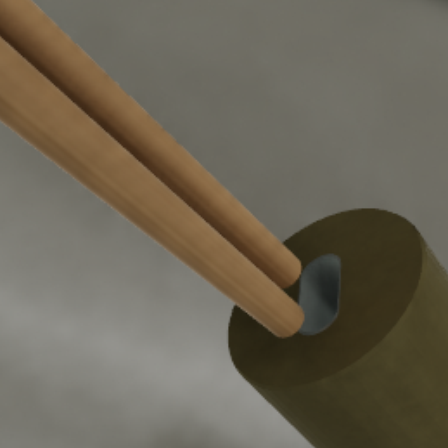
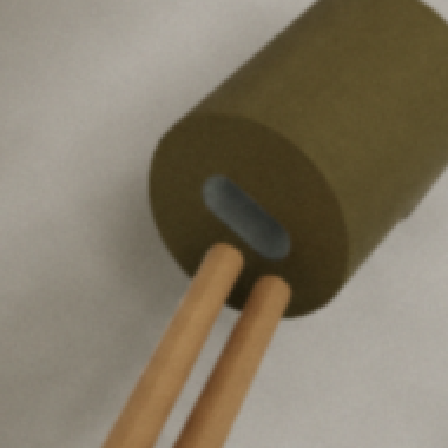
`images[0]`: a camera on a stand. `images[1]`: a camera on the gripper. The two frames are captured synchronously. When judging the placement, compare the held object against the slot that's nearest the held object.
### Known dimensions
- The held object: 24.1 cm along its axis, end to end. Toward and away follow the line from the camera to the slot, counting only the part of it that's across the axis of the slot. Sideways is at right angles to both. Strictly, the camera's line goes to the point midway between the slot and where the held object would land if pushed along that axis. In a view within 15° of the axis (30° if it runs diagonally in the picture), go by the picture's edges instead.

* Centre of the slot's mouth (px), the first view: [318, 293]
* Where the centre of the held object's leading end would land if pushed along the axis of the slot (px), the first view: [311, 323]
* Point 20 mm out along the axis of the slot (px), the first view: [236, 196]
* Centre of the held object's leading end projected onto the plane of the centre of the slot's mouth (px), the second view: [272, 247]

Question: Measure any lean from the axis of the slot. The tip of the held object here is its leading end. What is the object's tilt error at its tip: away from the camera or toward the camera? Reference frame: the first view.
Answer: The tip is off by 11° away from the camera.

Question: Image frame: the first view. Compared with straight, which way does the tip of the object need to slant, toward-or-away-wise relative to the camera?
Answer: Toward the camera
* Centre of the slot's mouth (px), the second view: [245, 218]
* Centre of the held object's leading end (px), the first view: [290, 299]
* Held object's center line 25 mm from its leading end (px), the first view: [176, 199]
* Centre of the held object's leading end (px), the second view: [251, 269]
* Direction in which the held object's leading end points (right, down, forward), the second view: [0.27, -0.43, 0.86]
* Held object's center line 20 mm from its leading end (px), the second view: [198, 375]
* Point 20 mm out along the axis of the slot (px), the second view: [164, 300]

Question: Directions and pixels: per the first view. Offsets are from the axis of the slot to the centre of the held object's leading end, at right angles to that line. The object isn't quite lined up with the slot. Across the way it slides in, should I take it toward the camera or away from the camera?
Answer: away

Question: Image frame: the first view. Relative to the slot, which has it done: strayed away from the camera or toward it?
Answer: toward
